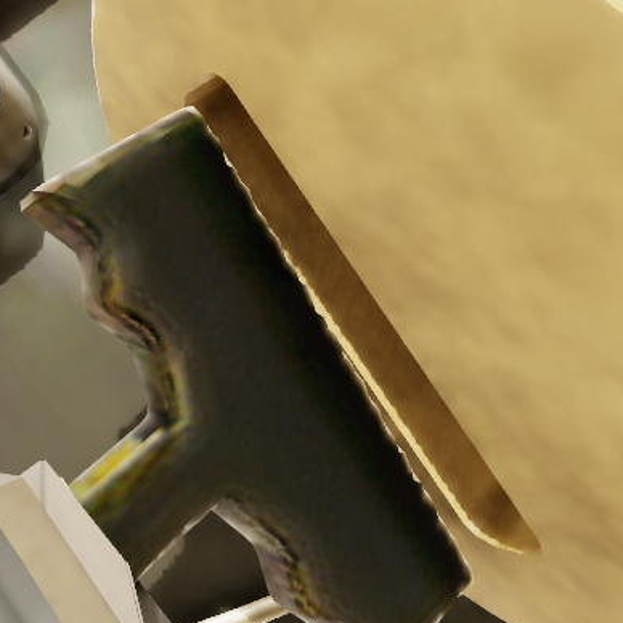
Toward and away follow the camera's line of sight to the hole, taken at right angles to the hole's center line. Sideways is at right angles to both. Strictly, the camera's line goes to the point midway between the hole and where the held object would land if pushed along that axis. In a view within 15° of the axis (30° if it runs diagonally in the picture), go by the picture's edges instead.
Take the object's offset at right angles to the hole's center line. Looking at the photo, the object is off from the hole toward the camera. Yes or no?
No
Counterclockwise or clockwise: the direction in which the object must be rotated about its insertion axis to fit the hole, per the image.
counterclockwise
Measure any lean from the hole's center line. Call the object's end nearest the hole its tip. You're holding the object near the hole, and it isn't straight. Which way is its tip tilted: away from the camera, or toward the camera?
away
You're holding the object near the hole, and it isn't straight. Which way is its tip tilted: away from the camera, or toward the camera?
away
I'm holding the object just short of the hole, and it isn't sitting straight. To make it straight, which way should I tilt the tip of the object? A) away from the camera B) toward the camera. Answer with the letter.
B
